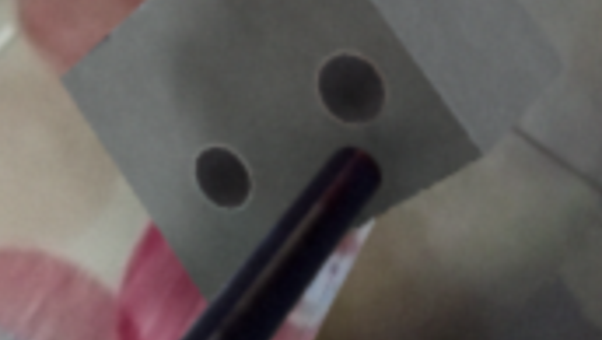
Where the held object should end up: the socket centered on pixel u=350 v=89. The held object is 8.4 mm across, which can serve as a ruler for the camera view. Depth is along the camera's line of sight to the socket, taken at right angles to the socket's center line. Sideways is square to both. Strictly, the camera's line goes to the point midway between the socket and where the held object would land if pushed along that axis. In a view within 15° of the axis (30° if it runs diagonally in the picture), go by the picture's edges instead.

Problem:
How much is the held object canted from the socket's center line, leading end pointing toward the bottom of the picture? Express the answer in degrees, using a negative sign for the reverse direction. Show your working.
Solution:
Leading end at (355, 170)
30 mm back along its center line: (265, 288)
If it were straight, that would be at (250, 263)
The difference has a component of 29.0 px toward the bottom of the picture
At about 8.33 px/mm, that's 29.0 / 8.33 = 3.5 mm
Its tail end leans asin(3.5 / 30) = 7° that way, so its leading end points toward the top of the picture
Final answer: -7
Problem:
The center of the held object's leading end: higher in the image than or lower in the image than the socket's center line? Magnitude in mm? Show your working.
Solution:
Leading end at (355, 170), socket at (350, 89)
Gap along the axis ≈ 4.8 mm
Pushed straight in, it lands at (369, 158)
Its miss has a component of 65.6 px toward the bottom of the picture
Scale that way ≈ 6.83 px/mm
Offset = 65.6 / 6.83 = 9.6 mm
Final answer: 9.6 mm lower
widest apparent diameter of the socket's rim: 76 px
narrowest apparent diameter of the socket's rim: 62 px
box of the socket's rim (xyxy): [318, 54, 384, 124]
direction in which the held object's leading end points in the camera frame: [0.48, -0.35, 0.80]
